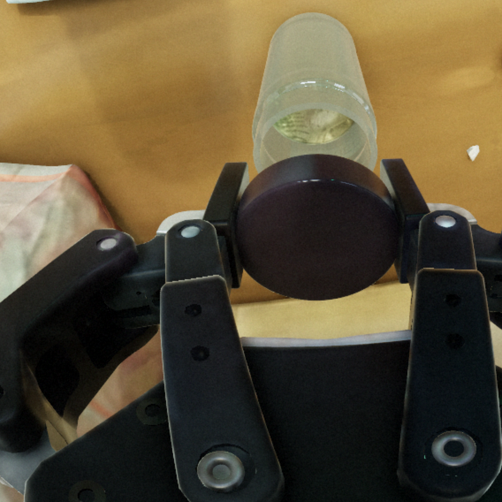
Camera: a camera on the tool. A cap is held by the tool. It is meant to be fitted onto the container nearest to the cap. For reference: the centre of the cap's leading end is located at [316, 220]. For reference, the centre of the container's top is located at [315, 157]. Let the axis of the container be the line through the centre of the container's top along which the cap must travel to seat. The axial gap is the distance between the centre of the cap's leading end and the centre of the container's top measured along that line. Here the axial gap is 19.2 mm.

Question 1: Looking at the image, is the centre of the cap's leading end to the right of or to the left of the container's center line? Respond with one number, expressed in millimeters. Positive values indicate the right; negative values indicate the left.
-0.4
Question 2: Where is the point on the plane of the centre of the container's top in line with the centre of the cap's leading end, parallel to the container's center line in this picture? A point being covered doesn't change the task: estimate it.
[314, 177]
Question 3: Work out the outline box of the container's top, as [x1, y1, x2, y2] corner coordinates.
[254, 103, 377, 202]
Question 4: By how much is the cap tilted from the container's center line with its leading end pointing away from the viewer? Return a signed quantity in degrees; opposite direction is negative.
5
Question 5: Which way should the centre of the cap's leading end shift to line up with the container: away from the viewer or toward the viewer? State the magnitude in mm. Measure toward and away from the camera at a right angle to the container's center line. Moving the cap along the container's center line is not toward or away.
toward, 8.0 mm
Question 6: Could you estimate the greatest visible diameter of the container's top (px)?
124 px
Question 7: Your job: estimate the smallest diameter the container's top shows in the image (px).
99 px
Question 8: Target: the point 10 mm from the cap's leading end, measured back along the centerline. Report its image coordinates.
[317, 244]
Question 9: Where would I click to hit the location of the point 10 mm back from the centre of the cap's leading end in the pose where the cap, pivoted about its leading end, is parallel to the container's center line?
[317, 246]
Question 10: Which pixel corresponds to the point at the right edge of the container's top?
[377, 154]
